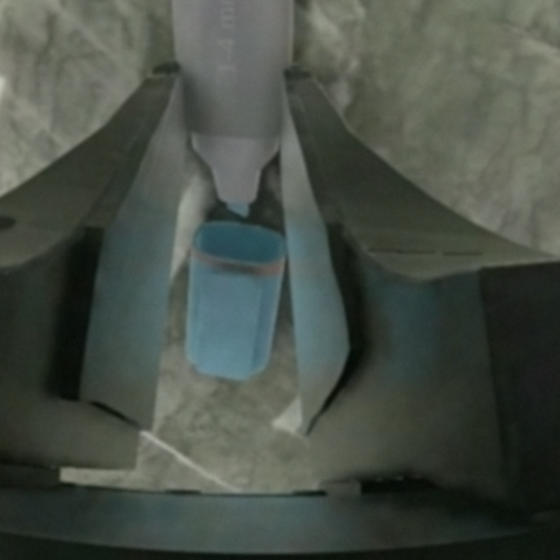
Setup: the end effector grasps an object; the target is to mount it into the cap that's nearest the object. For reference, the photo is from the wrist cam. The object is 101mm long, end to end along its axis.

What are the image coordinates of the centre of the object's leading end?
(241, 213)
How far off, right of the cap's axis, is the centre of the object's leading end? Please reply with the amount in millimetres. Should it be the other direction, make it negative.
0
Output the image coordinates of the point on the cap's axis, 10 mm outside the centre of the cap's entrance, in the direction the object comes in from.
(242, 211)
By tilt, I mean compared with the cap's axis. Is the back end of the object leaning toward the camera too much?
Yes
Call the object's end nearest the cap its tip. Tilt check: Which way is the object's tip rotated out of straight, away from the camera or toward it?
The tip is rotated 5° away from the camera.
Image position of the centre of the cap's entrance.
(239, 242)
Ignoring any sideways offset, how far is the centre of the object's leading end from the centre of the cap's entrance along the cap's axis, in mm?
11 mm
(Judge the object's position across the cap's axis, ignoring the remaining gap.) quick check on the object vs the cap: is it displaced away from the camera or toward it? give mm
toward the camera, 2 mm
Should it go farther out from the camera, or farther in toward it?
Farther out from the camera, 2 mm.
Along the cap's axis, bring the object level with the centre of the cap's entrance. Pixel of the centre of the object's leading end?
(237, 249)
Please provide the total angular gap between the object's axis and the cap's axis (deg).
7°
